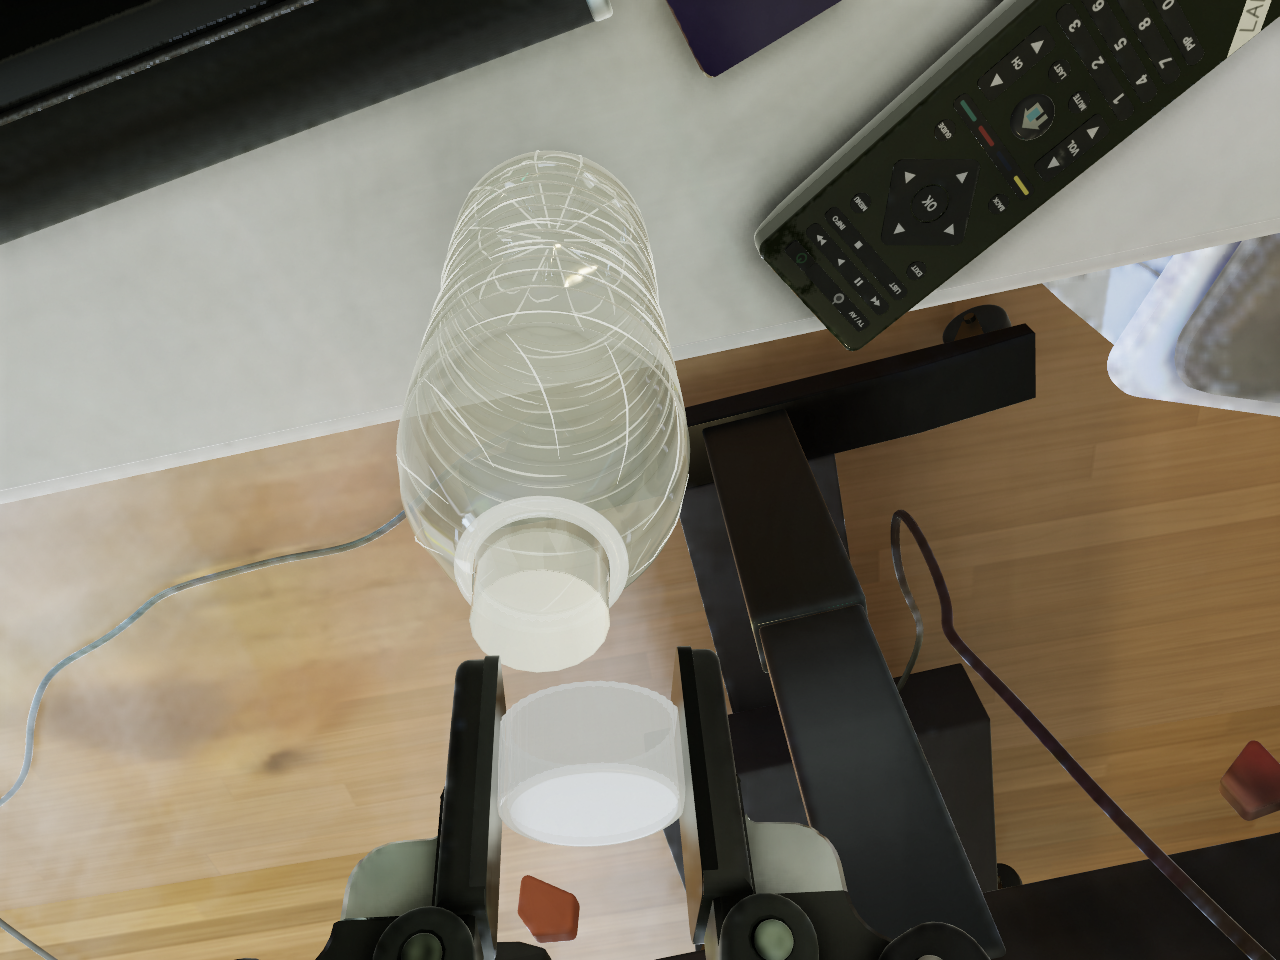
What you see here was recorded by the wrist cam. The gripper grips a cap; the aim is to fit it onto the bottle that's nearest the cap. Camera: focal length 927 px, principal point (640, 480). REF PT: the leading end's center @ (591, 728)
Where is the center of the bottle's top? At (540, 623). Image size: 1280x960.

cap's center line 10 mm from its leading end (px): (593, 788)
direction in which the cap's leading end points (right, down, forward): [-0.07, -0.73, 0.68]
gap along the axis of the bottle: 18.9 mm
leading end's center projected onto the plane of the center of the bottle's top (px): (588, 643)
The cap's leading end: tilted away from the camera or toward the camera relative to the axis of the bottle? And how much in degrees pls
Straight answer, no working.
toward, 12 degrees
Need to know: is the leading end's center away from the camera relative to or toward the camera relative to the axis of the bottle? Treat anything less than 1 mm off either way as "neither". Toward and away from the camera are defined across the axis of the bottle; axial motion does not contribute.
away
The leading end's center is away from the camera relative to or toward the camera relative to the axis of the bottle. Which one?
away
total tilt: 12 degrees
